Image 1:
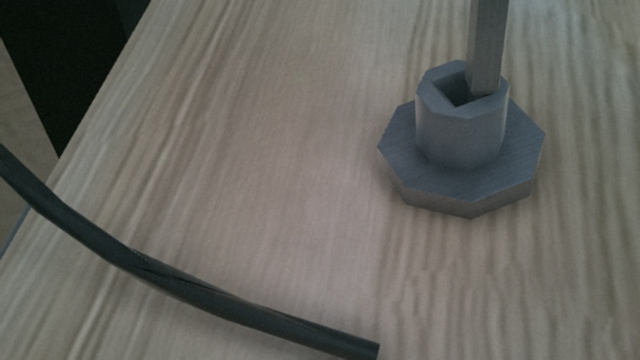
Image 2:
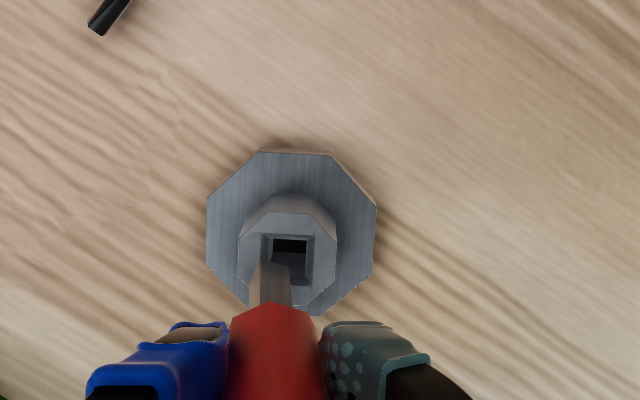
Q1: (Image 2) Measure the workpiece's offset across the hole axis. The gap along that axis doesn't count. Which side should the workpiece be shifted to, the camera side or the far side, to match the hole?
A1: The camera side, 3.8 mm.

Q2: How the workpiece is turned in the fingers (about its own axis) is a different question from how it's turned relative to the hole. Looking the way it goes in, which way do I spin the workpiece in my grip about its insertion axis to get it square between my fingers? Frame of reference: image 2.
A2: Counterclockwise

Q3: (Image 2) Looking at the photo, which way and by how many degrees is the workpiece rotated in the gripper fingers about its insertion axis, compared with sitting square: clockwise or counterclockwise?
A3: clockwise, 18°

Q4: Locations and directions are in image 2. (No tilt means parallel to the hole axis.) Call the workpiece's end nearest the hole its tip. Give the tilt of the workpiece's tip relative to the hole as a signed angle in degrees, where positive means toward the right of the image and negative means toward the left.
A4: -6°

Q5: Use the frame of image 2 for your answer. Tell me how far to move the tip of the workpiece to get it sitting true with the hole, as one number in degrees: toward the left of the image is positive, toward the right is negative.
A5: -6°

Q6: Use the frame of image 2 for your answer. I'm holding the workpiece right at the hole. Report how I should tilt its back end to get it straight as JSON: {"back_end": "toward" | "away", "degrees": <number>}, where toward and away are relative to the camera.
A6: {"back_end": "toward", "degrees": 4}

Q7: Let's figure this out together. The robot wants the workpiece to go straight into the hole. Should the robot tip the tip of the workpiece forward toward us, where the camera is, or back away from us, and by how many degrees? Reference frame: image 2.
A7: Back away from us, 4 degrees.

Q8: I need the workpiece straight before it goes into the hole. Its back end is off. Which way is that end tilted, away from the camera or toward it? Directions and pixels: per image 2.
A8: Away from the camera.

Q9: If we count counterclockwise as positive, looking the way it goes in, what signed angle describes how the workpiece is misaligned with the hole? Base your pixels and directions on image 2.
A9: -17°

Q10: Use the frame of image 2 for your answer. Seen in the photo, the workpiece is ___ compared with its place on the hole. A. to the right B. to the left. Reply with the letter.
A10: B

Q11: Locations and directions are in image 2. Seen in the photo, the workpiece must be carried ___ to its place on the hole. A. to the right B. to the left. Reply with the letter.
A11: A

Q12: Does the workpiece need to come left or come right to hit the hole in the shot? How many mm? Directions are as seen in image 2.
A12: Right, 3.8 mm
